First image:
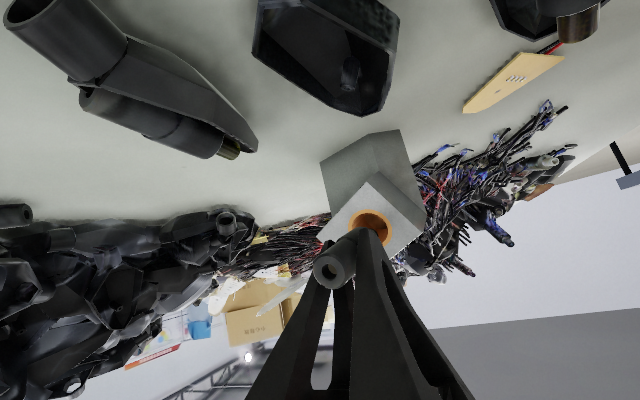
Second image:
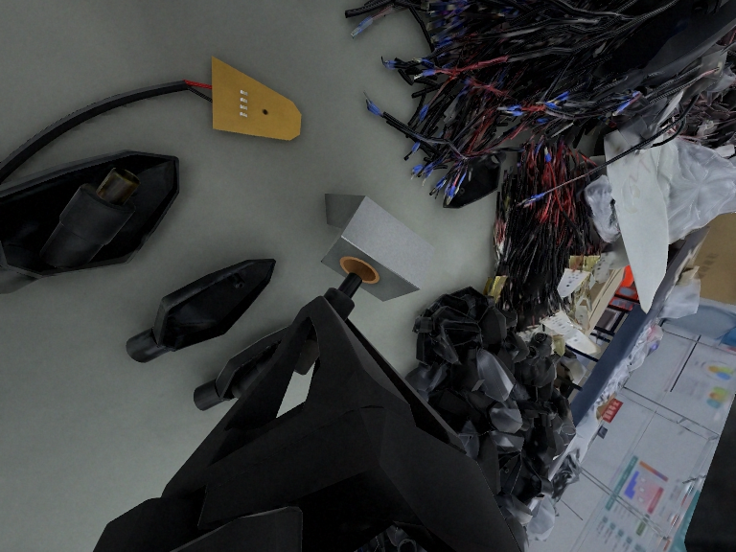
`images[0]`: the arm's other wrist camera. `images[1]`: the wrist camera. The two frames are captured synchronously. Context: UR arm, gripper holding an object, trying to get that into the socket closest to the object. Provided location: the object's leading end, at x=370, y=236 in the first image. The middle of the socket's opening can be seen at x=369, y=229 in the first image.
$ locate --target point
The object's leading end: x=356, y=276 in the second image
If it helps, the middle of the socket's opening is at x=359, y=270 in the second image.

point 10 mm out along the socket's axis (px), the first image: x=364, y=236
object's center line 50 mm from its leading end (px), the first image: x=336, y=265
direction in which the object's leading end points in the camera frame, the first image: [0.45, -0.12, 0.89]
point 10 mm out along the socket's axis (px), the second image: x=352, y=284
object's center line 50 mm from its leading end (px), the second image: x=301, y=354
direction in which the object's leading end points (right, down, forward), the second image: [0.53, -0.78, 0.35]
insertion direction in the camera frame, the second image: [0.40, -0.81, 0.43]
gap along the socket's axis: 5.6 mm
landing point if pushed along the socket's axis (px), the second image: x=360, y=269
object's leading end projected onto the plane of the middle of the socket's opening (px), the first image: x=373, y=232
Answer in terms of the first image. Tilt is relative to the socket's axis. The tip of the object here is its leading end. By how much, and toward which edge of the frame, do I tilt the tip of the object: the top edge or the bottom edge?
9° toward the top edge
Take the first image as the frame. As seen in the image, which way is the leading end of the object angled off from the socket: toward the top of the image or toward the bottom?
bottom
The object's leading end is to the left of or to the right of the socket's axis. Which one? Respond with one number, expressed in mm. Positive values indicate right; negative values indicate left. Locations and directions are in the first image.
2.3
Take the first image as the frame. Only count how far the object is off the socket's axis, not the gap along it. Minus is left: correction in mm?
-2.3 mm
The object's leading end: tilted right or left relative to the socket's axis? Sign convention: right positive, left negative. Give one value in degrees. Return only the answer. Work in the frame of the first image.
2
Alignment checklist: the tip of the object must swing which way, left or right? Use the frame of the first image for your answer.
left
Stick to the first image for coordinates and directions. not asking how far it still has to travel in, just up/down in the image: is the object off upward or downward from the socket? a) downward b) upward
a
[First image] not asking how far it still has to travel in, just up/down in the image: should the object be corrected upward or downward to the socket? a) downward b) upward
b
